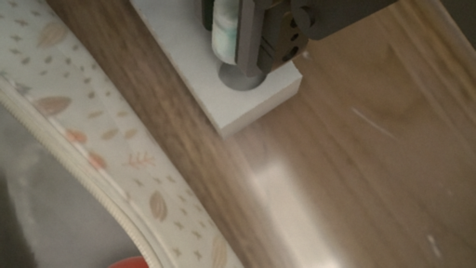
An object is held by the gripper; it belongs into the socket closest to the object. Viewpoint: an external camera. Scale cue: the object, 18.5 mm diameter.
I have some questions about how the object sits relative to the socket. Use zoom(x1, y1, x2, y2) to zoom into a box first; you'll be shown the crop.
zoom(180, 0, 300, 120)
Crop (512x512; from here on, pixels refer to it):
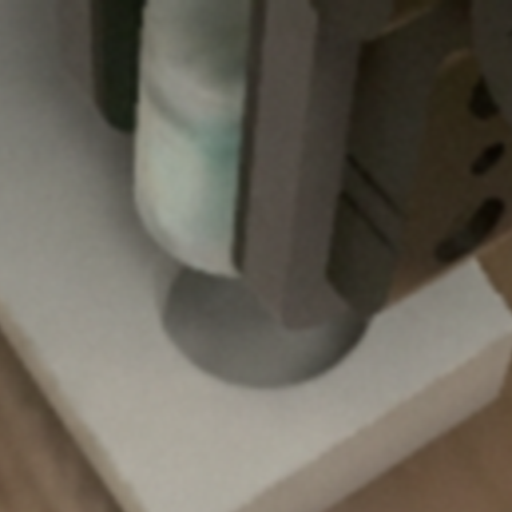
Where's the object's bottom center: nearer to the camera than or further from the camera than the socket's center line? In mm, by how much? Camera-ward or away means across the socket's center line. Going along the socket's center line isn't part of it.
Further, 5 mm
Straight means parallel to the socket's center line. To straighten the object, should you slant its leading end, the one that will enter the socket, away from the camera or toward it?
away
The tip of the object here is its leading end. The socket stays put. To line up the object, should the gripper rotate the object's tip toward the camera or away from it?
Rotate the tip 15.6° away from the camera.
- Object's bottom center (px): (245, 187)
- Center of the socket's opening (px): (265, 280)
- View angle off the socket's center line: 20.5 degrees
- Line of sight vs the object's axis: 38.9 degrees
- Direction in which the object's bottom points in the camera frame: [-0.02, 0.47, 0.88]
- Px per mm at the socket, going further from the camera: 10.8
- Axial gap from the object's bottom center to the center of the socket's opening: 9 mm
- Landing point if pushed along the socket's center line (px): (247, 227)
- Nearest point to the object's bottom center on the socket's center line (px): (264, 243)
